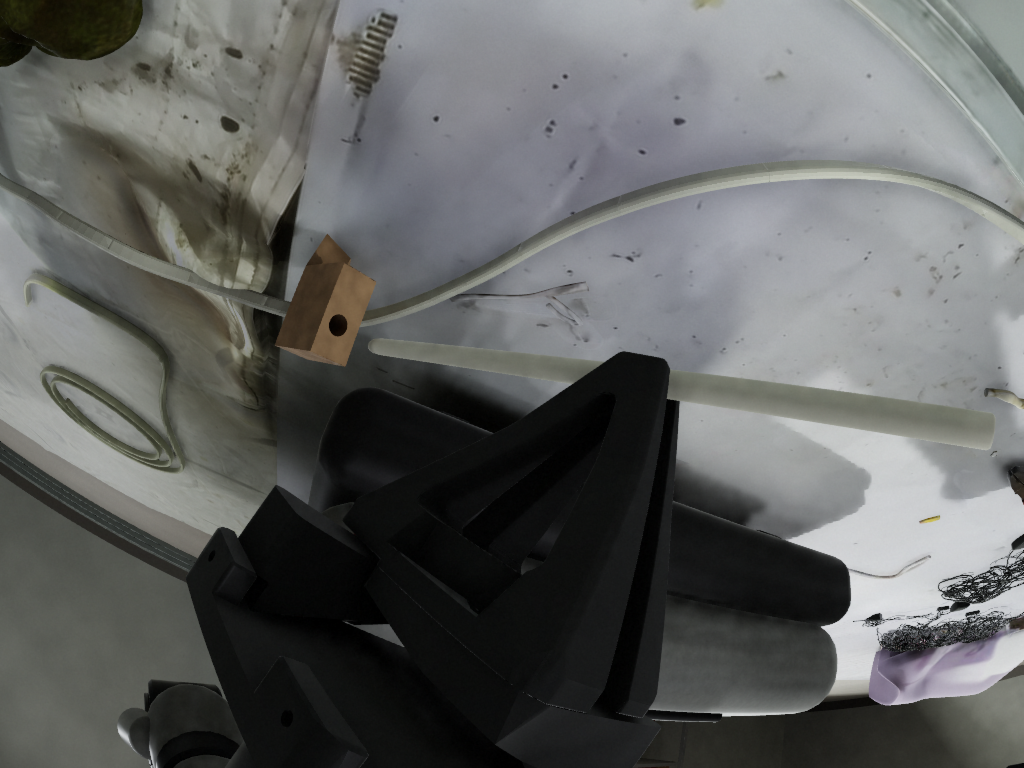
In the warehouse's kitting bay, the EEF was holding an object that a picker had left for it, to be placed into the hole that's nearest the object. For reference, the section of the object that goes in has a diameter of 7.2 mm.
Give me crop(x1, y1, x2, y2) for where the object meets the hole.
crop(310, 280, 440, 410)
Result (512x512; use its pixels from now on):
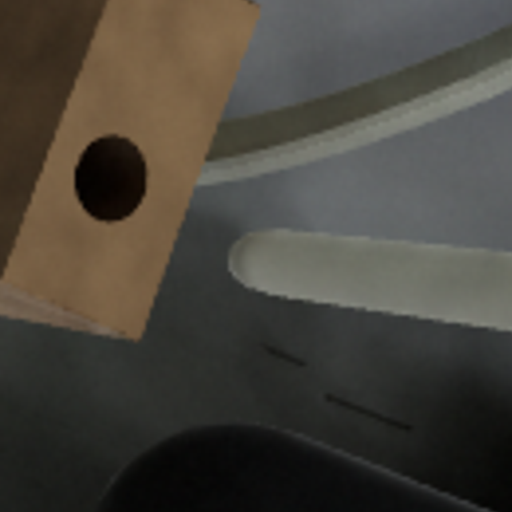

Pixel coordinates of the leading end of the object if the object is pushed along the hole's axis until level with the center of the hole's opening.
(140, 245)

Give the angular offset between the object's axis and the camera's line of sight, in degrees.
29

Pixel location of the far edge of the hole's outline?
(147, 182)

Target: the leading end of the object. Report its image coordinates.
(243, 258)

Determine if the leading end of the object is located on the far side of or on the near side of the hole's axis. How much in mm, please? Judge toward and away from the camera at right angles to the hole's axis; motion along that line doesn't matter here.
5 mm to the far side

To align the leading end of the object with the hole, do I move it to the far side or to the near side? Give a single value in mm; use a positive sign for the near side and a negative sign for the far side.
5

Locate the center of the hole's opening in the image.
(111, 178)

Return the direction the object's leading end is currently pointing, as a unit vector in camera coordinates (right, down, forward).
[-0.70, -0.12, 0.71]

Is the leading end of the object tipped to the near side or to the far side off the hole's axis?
Far side

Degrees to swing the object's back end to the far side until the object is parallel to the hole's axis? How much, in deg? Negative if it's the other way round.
8

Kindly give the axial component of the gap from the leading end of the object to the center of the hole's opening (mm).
21
